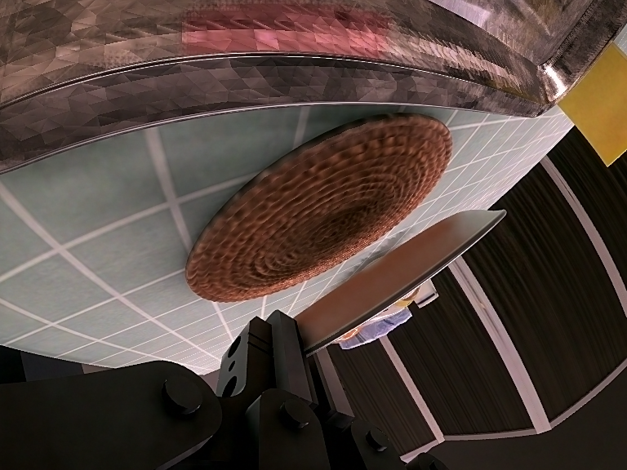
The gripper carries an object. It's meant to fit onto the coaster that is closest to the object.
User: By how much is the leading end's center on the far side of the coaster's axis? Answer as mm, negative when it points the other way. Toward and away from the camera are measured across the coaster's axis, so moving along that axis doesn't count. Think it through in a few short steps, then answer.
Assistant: Leading end at (362, 284), coaster at (335, 232)
Gap along the axis ≈ 32.4 mm
Pushed straight on, it lands at (328, 226)
Its miss has a component of 8.6 px toward the camera
Scale that way ≈ 0.61 px/mm
Offset = 8.6 / 0.61 = 14.1 mm
=> -14.1
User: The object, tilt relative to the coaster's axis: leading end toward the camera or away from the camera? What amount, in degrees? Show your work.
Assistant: If it were straight, the object would be seen about 84° from end-on
It's seen about 86° from end-on
Its tail end leans 86 - 84 = 2° away from the camera, so its leading end points toward the camera
=> Toward, 2 degrees
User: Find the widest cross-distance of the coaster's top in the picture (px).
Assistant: 302 px
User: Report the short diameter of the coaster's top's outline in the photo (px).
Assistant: 110 px
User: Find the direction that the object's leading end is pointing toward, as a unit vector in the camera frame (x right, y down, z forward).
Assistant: [-0.52, -0.80, 0.31]
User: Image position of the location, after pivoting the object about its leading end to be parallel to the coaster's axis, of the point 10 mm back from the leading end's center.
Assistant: (373, 302)
